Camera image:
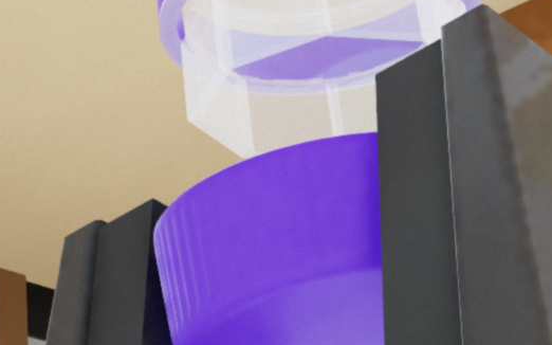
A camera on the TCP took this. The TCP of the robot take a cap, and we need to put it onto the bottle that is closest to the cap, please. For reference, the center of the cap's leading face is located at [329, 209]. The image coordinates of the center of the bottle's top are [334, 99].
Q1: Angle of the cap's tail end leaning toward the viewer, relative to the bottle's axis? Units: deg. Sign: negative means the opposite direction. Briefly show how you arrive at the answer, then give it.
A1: If it were straight, the cap would be seen about 67° from end-on
It's seen about 68° from end-on
Its tail end leans 68 - 67 = 1° away from the viewer, so its leading end points toward the viewer
=> -1

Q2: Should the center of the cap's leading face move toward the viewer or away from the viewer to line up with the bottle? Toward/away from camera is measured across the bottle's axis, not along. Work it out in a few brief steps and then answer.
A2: Leading end at [329, 209], bottle at [334, 99]
Gap along the axis ≈ 8.8 mm
Pushed straight on, it lands at [317, 125]
Its miss has a component of 23.3 px away from the viewer
Scale that way ≈ 4.7 px/mm
Offset = 23.3 / 4.7 = 5.0 mm
=> Toward

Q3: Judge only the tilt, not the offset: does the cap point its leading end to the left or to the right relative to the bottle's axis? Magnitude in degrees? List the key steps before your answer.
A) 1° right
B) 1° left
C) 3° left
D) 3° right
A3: Leading end at [329, 209]
10 mm back along its center line: [348, 311]
If it were straight, that would be at [342, 312]
The difference has a component of 5.5 px to the right
At about 11.11 px/mm, that's 5.5 / 11.11 = 0.5 mm
Its tail end leans asin(0.5 / 10) = 3° that way, so its leading end points to the left
=> C

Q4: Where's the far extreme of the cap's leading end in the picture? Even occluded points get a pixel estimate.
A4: [338, 270]

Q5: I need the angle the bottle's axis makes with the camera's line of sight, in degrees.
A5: 63

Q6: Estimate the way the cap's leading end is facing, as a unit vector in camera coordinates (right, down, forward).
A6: [-0.20, -0.85, 0.49]
